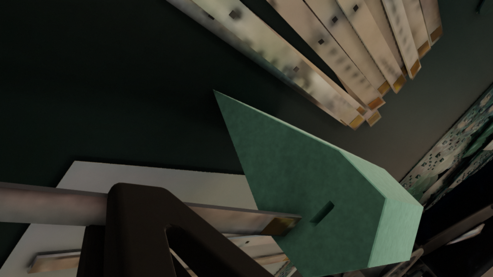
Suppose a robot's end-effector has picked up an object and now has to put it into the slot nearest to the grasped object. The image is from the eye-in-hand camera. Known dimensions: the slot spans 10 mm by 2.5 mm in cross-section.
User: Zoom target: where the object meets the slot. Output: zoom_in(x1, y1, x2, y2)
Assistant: zoom_in(220, 137, 360, 277)
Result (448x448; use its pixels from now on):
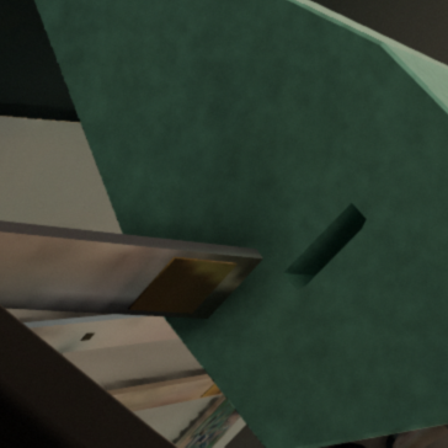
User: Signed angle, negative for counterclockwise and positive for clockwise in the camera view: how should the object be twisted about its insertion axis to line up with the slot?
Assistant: -2°
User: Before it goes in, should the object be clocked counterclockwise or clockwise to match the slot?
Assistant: counterclockwise
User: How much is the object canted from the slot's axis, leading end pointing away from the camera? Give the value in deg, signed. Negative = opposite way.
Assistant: -11
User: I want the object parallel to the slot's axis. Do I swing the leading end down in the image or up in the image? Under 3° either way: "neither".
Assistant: neither
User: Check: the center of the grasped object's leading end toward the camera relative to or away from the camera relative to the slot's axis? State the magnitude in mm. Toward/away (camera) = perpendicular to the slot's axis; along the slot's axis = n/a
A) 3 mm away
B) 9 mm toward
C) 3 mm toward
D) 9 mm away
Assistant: D
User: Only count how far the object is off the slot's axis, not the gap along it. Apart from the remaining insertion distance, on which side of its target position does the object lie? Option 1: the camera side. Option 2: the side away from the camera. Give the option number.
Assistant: 2
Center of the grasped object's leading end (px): [231, 284]
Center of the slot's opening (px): [325, 247]
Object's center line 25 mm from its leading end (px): [59, 270]
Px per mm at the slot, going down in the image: 10.3
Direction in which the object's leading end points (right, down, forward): [0.68, 0.18, 0.72]
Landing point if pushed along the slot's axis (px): [239, 284]
